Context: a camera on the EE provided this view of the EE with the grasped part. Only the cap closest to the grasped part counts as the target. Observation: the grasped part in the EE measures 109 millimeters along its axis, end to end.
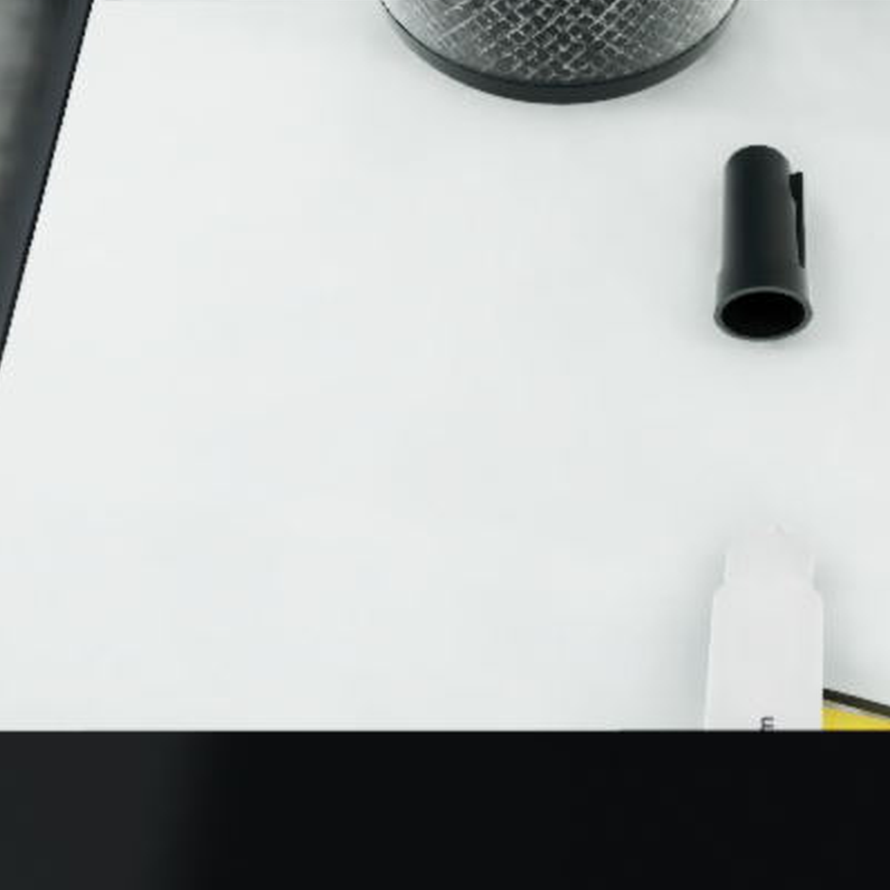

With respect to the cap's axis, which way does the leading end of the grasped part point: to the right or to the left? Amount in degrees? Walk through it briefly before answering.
Leading end at [772, 525]
20 mm back along its center line: [768, 647]
If it were straight, that would be at [777, 658]
The difference has a component of 8.6 px to the left
At about 7.14 px/mm, that's 8.6 / 7.14 = 1.2 mm
Its back end leans asin(1.2 / 20) = 3° that way, so its leading end points to the right
Final answer: right, 3°
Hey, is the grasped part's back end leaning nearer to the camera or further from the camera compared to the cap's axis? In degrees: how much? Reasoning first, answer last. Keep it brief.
If it were straight, the grasped part would be seen about 67° from end-on
It's seen about 56° from end-on
Its back end leans 67 - 56 = 11° nearer to the camera, so its leading end points further from the camera
Final answer: nearer, 11°
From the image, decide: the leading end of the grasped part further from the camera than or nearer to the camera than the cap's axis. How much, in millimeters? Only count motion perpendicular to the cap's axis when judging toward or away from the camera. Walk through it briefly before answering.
Leading end at [772, 525], cap at [763, 315]
Gap along the axis ≈ 34.8 mm
Pushed straight in, it lands at [764, 331]
Its miss has a component of 16.5 px further from the camera
Scale that way ≈ 3.24 px/mm
Offset = 16.5 / 3.24 = 5.1 mm
Final answer: further, 5.1 mm
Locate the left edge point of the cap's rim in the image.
[720, 317]
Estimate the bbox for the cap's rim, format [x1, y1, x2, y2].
[721, 291, 805, 337]
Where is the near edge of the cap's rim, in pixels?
[762, 291]
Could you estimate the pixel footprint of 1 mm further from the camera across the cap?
3.3
